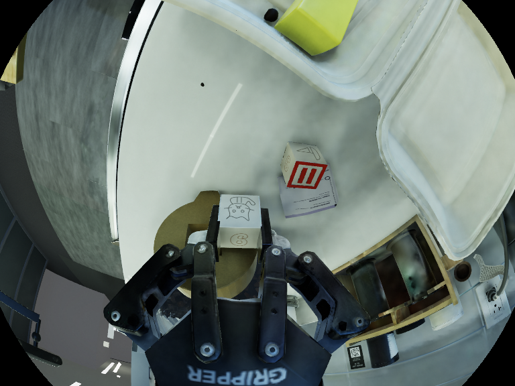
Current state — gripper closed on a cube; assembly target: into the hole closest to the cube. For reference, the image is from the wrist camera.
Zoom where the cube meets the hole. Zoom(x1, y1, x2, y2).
zoom(130, 140, 350, 360)
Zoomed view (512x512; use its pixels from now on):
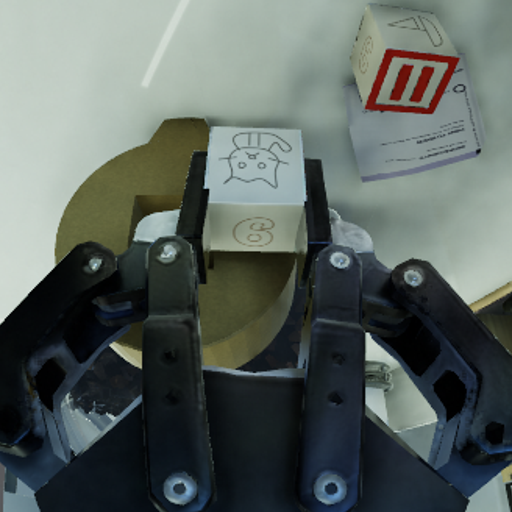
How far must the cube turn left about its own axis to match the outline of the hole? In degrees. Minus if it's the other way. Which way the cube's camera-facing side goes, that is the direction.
-2
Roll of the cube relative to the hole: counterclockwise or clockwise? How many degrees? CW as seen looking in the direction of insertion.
Clockwise, 2°
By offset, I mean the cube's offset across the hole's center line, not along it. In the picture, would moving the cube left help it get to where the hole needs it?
Yes
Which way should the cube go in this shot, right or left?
It should go left.
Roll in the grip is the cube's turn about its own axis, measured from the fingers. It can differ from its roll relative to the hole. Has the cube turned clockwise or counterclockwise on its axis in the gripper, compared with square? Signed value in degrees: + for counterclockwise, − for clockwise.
1
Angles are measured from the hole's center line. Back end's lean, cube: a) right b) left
a
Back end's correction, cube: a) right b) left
b
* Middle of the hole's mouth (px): (171, 230)
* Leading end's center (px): (252, 214)
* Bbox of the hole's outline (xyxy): [124, 193, 215, 269]
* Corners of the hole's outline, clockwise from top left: (135, 195), (215, 193), (213, 269), (124, 269)
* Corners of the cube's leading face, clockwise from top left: (213, 179), (293, 182), (296, 252), (208, 250)
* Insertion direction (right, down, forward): [-0.04, 0.70, 0.71]
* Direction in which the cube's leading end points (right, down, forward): [-0.10, 0.69, 0.72]
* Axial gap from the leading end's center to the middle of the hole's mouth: 12.4 mm
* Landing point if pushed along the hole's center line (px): (254, 232)
